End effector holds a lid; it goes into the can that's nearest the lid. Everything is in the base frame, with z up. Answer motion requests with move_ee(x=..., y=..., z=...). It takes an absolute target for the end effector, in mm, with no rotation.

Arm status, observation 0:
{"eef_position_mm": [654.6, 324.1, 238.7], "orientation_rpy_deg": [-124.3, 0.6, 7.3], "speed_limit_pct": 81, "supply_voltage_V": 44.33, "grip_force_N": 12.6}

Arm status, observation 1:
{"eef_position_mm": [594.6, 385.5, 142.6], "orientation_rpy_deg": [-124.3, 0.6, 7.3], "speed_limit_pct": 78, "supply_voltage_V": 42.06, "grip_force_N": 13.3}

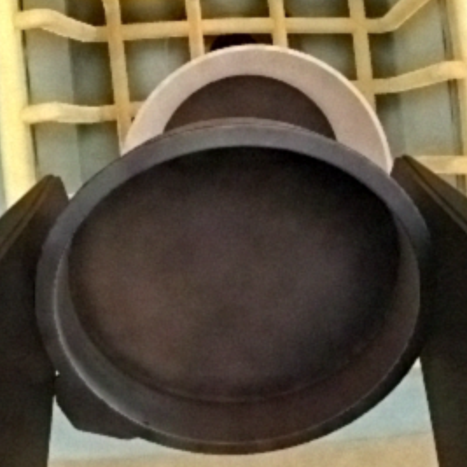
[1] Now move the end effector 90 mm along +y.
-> move_ee(x=594.6, y=475.5, z=142.6)

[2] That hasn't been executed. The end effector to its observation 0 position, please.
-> move_ee(x=654.6, y=324.1, z=238.7)
